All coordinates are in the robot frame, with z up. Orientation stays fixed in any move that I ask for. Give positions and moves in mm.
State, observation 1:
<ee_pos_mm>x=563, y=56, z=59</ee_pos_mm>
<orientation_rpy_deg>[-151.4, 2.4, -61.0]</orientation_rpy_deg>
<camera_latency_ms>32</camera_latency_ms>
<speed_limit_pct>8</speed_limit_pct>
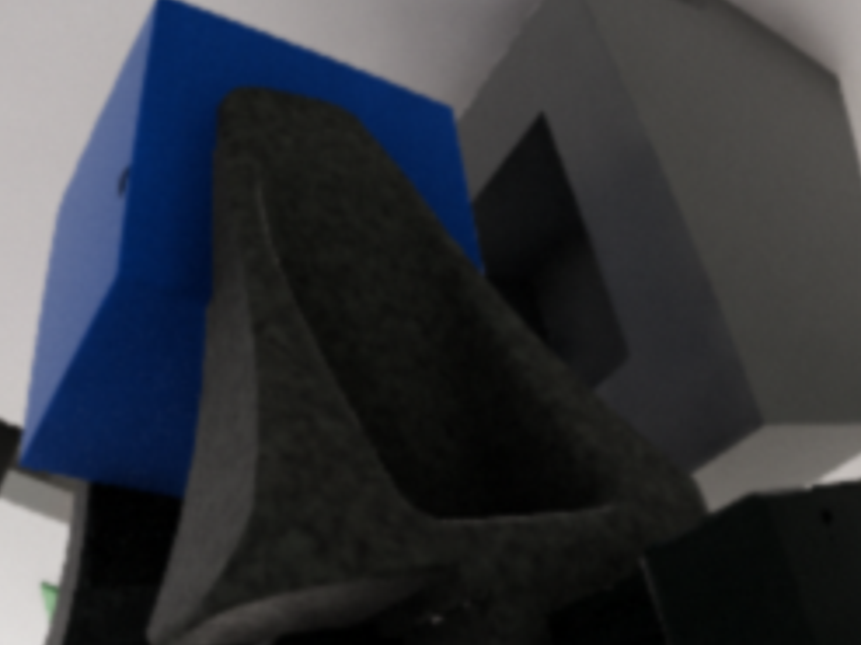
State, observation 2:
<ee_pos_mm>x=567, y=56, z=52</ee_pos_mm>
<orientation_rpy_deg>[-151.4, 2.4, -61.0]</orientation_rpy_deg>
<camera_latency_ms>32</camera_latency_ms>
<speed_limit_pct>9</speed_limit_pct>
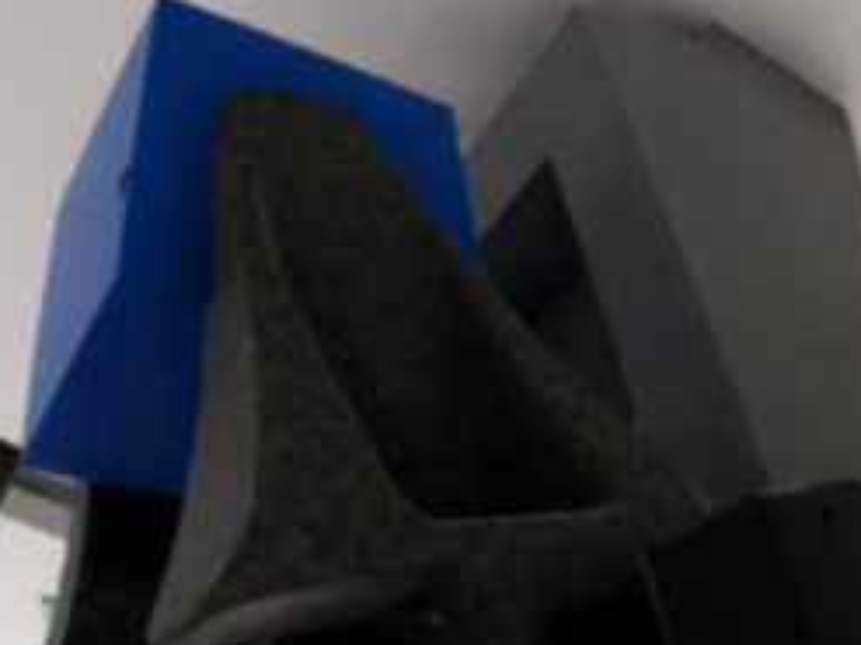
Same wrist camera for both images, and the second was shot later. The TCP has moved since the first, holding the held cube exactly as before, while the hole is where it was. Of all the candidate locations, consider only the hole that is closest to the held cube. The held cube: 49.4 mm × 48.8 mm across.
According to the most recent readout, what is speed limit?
9%
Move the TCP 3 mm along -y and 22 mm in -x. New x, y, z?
x=545, y=53, z=52
